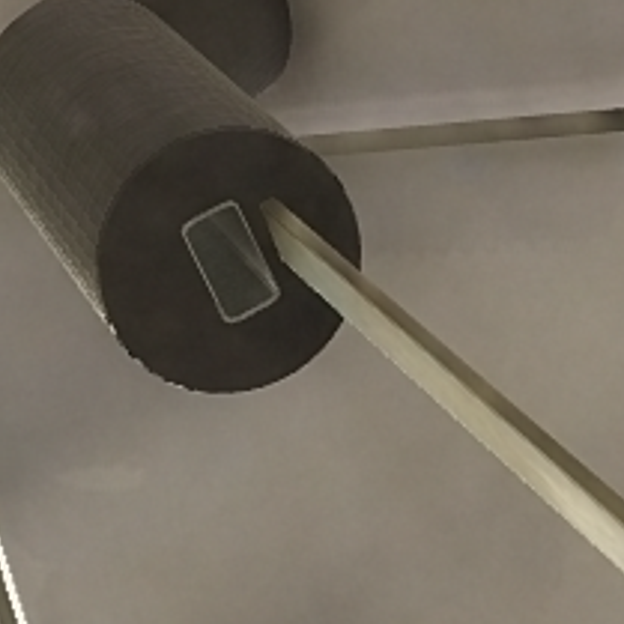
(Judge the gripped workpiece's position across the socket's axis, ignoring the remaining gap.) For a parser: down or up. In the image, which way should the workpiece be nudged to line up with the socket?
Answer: down
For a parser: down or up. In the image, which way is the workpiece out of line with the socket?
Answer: up
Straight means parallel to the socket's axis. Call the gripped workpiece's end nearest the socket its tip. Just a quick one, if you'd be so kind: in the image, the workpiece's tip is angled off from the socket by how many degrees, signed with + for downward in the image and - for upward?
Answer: -1.9°
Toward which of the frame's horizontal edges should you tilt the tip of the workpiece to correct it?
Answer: Toward the bottom edge
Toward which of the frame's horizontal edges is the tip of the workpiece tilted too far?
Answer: Toward the top edge
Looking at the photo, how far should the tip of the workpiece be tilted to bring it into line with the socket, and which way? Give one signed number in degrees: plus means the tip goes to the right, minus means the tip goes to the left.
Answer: 3.6°
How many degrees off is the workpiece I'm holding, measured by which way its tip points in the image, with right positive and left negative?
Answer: -3.6°
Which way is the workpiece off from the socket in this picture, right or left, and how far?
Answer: Right, 3.2 mm
